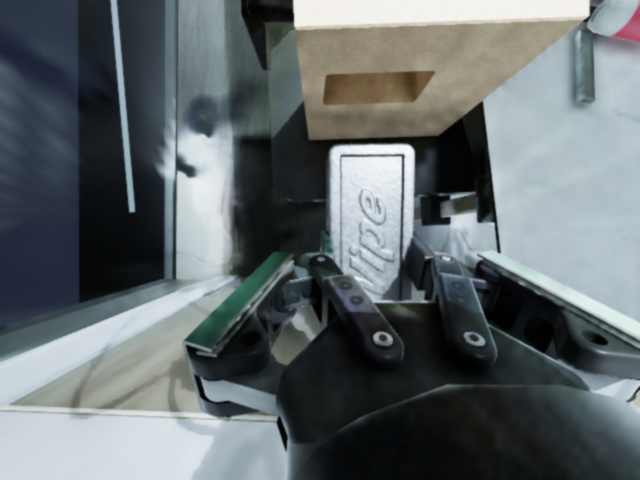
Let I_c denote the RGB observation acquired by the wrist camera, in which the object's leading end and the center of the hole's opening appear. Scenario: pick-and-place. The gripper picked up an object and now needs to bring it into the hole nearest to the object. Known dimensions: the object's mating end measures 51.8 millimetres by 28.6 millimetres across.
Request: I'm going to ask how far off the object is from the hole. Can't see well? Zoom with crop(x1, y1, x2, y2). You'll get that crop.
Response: crop(200, 30, 510, 340)
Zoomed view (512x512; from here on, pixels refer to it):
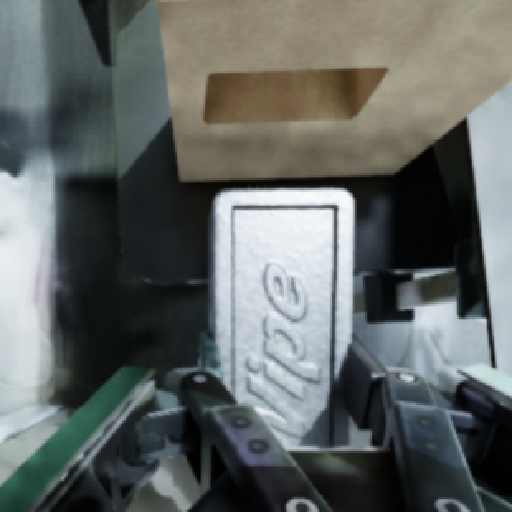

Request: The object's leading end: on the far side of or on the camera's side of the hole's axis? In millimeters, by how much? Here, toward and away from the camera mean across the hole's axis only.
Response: Far side, 28.3 mm

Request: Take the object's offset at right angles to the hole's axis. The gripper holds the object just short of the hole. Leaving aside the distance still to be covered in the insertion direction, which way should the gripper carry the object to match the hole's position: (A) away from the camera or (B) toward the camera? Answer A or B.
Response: B

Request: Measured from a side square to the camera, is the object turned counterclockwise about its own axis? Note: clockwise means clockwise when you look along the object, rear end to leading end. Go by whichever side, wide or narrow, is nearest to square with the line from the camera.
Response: No

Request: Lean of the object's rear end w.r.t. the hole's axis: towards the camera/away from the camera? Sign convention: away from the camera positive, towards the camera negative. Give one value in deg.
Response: 1.5

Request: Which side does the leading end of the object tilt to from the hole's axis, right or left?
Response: Right

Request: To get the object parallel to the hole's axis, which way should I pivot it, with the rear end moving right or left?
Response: Right

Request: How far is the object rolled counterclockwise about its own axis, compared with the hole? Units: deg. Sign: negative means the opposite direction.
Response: 0.1

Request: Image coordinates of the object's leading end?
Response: (276, 194)

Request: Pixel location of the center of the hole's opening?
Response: (287, 98)

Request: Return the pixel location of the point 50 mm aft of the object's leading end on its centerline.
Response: (275, 326)

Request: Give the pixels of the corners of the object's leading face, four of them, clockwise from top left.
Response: (218, 184), (349, 183), (325, 203), (215, 204)

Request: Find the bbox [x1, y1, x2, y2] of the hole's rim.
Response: [203, 66, 393, 124]

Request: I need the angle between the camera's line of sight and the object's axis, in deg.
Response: 74.8°

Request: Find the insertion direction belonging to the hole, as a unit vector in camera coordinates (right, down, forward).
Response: [-0.03, -1.00, -0.04]

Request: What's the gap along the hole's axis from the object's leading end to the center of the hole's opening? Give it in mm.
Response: 20.7 mm

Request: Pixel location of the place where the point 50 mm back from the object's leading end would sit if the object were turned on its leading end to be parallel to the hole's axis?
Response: (279, 326)

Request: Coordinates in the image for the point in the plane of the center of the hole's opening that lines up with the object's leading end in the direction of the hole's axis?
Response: (275, 139)

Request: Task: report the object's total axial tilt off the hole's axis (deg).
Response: 2.3°
